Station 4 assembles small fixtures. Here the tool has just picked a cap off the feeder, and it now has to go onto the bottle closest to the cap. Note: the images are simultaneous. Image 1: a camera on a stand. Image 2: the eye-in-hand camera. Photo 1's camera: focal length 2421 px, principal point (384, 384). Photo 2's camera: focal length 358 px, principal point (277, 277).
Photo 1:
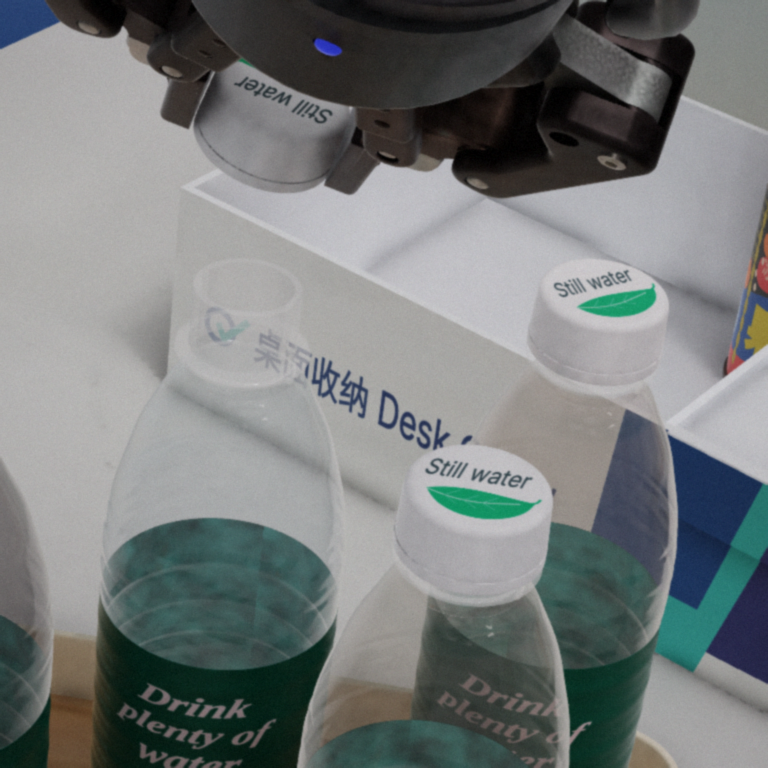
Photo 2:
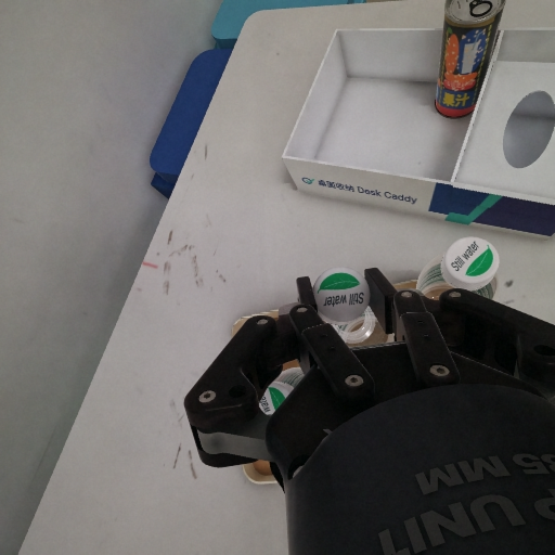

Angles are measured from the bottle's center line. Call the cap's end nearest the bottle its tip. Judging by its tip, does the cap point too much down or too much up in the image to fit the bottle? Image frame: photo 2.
up
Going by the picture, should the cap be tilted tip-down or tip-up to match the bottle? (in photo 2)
tip-down
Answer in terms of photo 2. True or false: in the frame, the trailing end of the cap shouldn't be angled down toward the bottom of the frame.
True
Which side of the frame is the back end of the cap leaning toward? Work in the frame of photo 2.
Right
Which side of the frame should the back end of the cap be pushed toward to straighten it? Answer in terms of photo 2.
Left
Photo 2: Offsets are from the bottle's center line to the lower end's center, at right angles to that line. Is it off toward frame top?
Yes
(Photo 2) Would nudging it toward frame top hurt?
Yes
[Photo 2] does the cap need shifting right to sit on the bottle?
yes
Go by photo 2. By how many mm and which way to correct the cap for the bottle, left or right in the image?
0.8 mm right
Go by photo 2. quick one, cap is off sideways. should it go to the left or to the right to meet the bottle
to the right
